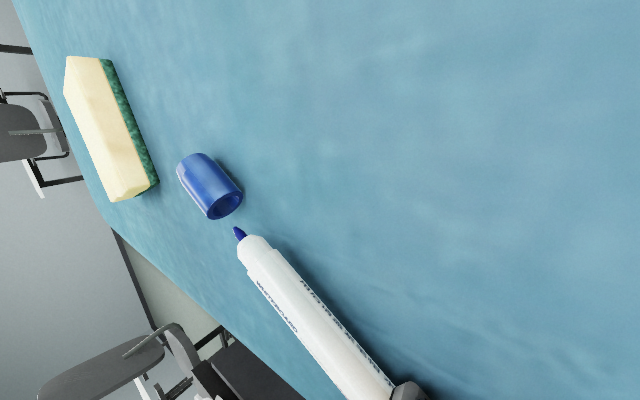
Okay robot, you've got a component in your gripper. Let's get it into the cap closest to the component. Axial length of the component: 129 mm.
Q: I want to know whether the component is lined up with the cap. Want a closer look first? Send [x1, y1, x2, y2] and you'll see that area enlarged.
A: [180, 170, 300, 290]
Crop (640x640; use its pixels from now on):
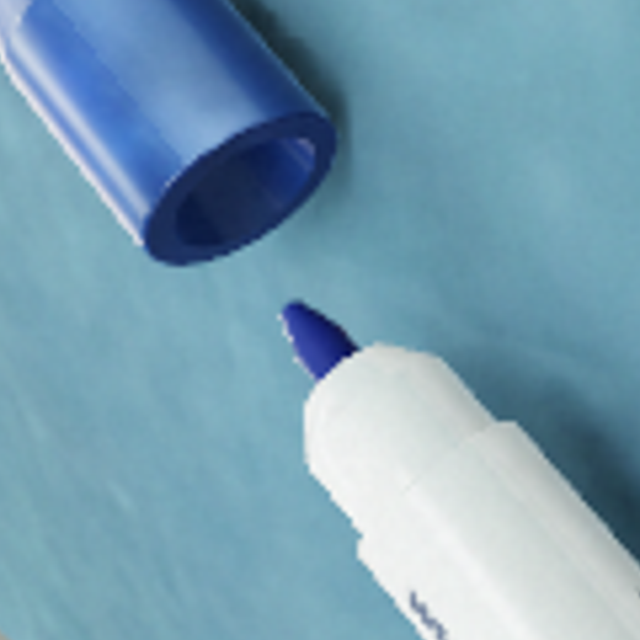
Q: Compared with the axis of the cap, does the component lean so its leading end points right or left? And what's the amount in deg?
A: left, 1°
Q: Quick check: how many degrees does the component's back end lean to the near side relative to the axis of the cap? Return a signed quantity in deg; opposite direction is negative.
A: 0
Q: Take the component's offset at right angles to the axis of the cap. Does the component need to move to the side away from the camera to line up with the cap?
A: Yes
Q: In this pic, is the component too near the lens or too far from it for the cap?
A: Too near
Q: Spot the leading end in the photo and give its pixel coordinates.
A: x=290, y=308
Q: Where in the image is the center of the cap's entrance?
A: x=246, y=193
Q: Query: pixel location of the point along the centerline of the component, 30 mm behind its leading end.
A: x=518, y=582
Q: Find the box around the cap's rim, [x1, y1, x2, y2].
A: [173, 137, 314, 246]
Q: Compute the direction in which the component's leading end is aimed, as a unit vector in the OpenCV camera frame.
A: [-0.68, -0.69, 0.25]
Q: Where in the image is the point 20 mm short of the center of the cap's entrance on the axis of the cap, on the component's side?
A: x=381, y=359
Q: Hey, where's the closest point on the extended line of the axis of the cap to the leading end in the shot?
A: x=327, y=292
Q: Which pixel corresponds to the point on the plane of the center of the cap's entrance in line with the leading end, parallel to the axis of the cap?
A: x=209, y=206
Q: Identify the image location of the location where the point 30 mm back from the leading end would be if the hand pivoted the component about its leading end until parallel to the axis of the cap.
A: x=512, y=586
